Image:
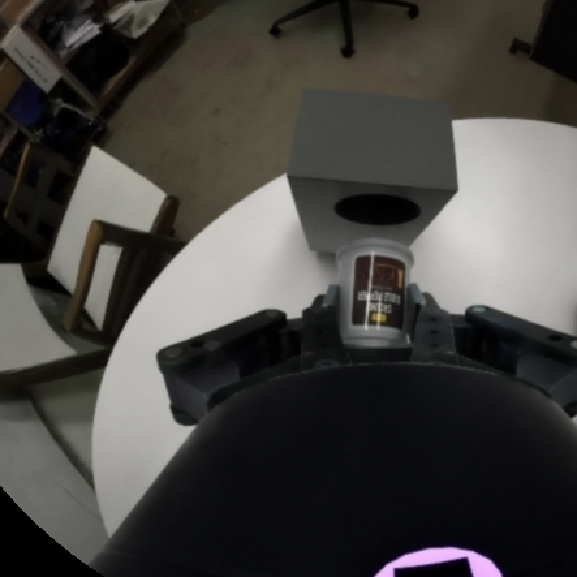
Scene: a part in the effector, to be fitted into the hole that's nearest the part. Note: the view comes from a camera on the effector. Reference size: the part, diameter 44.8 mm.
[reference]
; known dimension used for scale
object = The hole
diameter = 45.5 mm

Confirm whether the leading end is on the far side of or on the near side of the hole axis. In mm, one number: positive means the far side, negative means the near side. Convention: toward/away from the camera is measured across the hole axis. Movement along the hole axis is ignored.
24.6
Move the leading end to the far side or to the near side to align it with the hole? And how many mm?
Near side, 24.6 mm
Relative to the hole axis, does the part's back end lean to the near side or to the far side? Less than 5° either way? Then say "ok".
Near side
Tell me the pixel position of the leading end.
(375, 257)
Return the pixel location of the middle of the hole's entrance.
(377, 211)
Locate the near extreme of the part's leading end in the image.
(376, 237)
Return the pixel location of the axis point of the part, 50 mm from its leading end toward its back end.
(370, 343)
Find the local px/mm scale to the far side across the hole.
0.7
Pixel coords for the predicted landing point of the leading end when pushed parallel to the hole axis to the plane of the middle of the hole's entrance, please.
(376, 226)
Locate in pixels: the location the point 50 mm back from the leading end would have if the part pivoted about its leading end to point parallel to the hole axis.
(370, 345)
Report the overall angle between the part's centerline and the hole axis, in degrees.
15°
